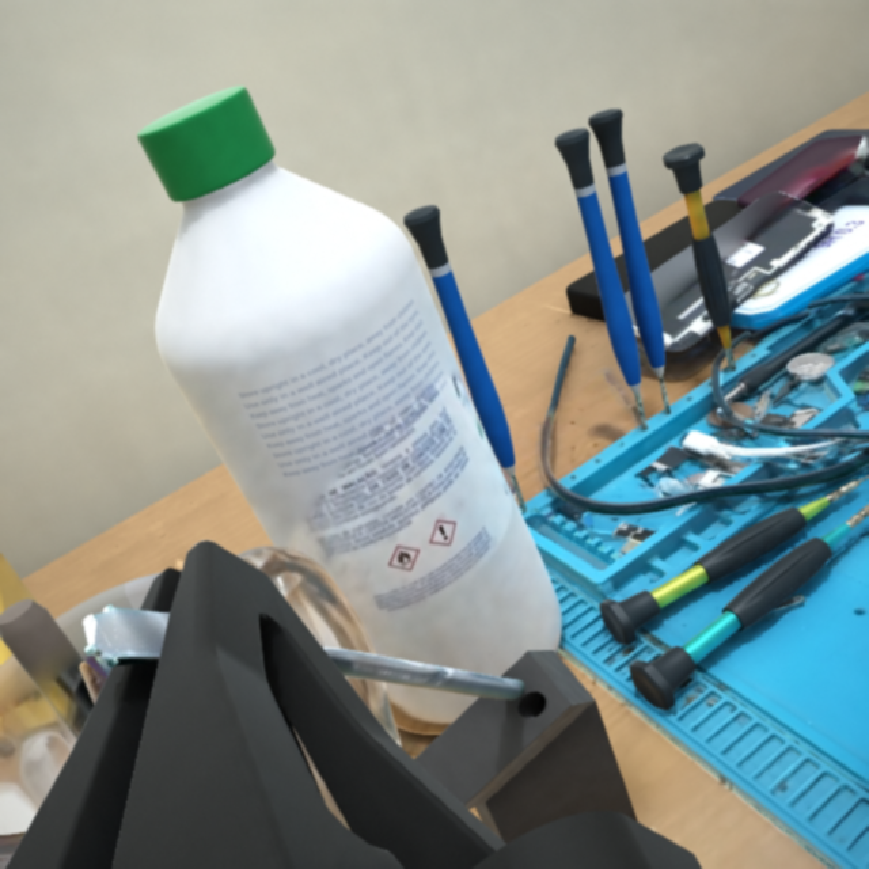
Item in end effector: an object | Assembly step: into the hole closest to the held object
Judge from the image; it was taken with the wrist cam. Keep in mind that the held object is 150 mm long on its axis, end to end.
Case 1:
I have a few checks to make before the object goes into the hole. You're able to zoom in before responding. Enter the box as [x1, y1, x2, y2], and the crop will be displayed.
[460, 610, 600, 750]
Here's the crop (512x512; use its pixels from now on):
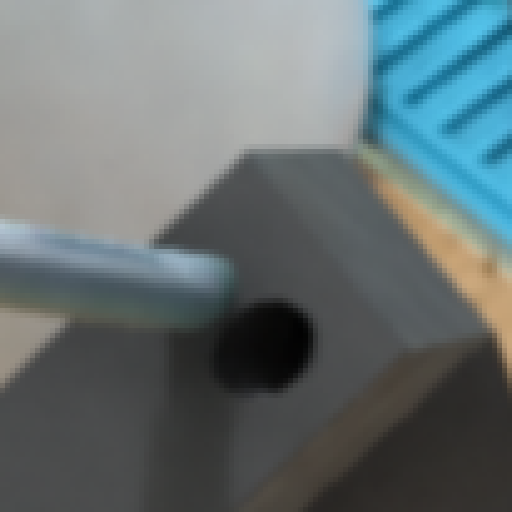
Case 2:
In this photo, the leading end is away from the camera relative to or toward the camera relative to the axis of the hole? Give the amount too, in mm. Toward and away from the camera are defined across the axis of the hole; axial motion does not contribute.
Away, 3.1 mm
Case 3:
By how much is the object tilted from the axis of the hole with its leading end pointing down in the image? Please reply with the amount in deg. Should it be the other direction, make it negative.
5
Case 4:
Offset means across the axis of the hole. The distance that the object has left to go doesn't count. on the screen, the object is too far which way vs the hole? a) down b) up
b
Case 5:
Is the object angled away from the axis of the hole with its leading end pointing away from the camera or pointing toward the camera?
Away
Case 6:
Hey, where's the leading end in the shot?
(208, 295)
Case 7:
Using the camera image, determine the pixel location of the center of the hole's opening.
(262, 349)
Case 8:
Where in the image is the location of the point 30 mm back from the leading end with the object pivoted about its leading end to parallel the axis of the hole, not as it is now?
(48, 317)
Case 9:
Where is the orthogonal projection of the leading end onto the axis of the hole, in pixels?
(260, 349)
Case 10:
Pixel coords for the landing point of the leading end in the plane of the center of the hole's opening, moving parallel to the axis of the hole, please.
(210, 294)
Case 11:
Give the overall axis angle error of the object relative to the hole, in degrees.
6°
